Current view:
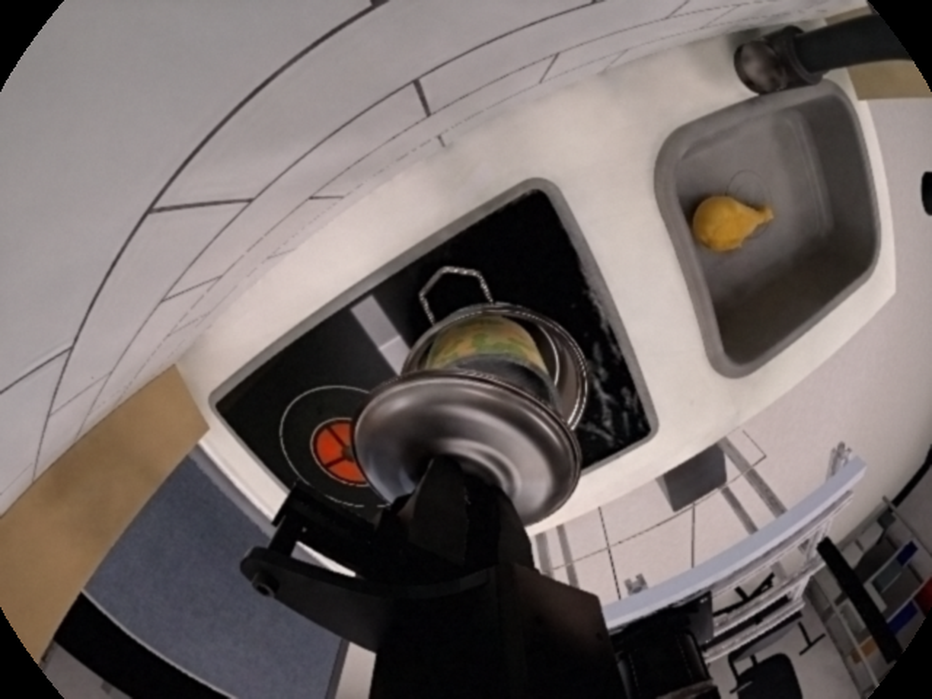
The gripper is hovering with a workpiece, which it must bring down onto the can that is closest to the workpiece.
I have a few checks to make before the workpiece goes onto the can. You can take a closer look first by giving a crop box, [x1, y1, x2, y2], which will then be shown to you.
[250, 290, 600, 640]
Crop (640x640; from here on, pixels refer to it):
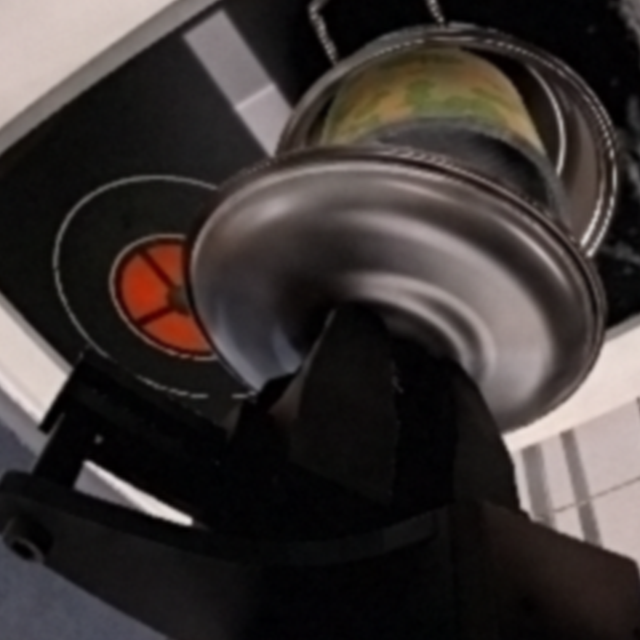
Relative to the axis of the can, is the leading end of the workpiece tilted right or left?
right
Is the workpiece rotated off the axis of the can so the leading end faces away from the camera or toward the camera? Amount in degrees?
toward, 6°
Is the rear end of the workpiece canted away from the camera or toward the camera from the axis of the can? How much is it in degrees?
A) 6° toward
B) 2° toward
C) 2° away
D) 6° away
D
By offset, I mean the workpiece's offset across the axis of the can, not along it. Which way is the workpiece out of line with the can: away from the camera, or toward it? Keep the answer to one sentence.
It is out of line away from the camera.
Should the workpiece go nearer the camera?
Yes
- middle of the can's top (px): (436, 243)
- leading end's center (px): (385, 325)
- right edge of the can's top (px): (573, 236)
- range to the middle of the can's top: 16.3 cm
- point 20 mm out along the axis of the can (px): (441, 294)
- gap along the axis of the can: 27 mm
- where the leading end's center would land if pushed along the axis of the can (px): (387, 251)
